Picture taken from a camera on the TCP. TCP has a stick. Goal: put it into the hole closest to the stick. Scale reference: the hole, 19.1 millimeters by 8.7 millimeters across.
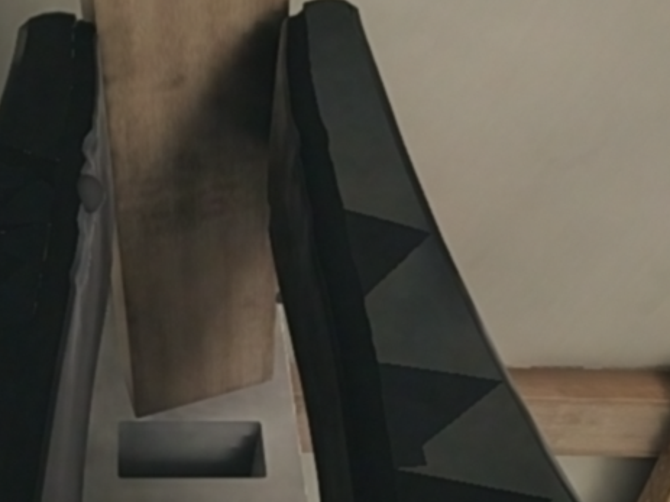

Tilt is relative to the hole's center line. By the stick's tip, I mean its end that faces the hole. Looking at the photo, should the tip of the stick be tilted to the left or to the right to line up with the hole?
To the left.

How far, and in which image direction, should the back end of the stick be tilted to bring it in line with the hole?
5.0° to the right

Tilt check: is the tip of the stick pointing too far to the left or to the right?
right

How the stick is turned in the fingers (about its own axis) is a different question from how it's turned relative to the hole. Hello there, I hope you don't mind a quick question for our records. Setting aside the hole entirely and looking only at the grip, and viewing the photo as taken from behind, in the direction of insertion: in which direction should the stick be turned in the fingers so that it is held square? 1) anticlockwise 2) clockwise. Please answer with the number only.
2

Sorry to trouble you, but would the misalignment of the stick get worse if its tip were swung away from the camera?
Yes

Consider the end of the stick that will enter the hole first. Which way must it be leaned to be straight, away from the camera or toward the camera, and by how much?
Toward the camera, 8.2°

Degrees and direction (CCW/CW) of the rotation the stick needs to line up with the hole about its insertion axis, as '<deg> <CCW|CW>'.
14.3 CW
